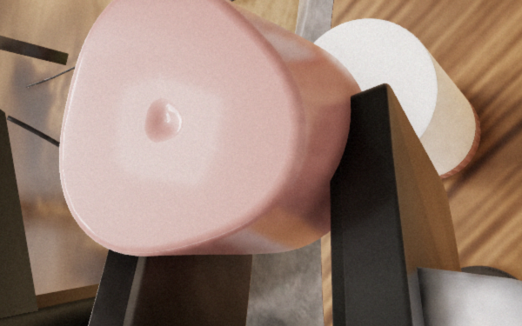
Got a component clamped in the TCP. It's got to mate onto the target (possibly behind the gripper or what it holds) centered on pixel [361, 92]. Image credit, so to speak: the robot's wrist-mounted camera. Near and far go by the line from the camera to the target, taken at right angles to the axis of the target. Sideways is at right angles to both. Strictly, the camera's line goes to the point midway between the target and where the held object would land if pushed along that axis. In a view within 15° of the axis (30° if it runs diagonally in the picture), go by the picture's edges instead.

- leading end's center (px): [268, 144]
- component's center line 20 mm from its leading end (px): [187, 126]
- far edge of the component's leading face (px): [182, 109]
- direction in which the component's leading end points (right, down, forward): [0.39, 0.05, 0.92]
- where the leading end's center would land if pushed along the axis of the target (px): [347, 159]
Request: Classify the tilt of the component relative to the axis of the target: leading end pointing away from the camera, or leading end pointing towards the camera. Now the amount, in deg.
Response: towards, 0.7°
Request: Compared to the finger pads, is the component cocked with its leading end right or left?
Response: left
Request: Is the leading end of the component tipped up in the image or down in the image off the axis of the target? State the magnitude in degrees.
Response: down, 0.6°
